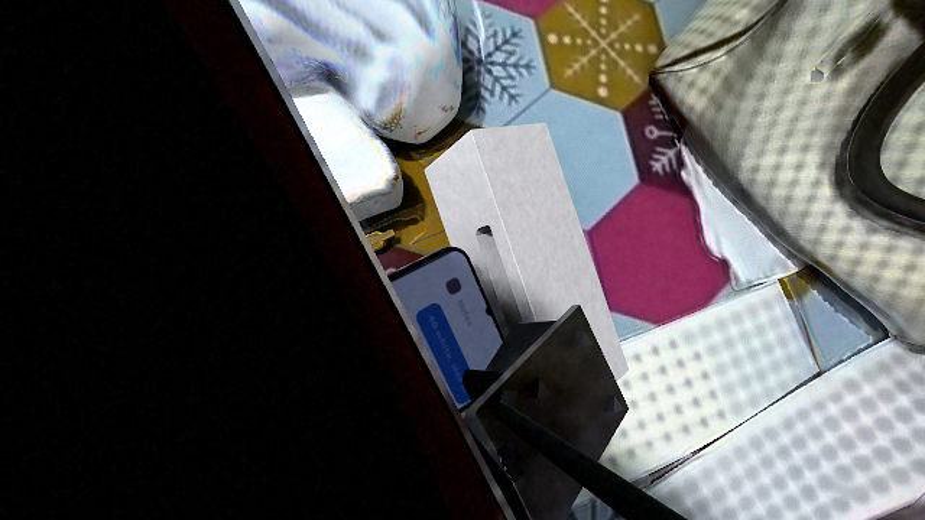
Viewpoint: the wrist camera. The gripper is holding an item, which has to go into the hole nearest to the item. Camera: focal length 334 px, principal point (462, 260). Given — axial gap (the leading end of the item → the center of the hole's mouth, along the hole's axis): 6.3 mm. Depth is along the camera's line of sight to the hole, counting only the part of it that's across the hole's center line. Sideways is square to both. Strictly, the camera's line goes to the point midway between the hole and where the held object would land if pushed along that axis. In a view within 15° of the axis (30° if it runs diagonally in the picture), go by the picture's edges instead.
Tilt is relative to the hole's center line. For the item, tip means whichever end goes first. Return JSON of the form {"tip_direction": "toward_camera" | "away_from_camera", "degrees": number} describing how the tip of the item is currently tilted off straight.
{"tip_direction": "toward_camera", "degrees": 15}

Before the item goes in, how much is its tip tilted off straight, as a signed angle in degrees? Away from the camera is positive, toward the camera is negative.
-15°

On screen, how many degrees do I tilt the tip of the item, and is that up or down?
3°, down

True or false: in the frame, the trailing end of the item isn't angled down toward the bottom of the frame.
False

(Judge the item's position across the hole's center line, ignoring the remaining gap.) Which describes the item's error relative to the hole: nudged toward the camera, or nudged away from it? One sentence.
It's nudged away from the camera.

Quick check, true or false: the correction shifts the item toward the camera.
True

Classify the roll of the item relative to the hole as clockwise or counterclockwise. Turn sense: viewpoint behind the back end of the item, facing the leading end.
Clockwise

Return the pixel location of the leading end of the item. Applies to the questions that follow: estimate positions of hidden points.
(489, 307)

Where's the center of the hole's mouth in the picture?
(507, 302)

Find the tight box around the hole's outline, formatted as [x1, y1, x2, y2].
[477, 225, 539, 376]

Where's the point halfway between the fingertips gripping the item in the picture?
(380, 367)

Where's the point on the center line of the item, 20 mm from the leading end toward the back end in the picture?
(454, 328)

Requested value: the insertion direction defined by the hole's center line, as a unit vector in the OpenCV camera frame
[0.77, -0.29, 0.56]

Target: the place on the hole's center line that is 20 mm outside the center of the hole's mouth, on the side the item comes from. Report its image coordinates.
(475, 318)

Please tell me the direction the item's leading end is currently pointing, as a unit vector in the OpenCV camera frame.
[0.84, -0.43, 0.34]

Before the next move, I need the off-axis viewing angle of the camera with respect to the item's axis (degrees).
70

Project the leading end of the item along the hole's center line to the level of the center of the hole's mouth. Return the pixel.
(499, 303)

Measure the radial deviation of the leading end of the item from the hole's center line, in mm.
6.3
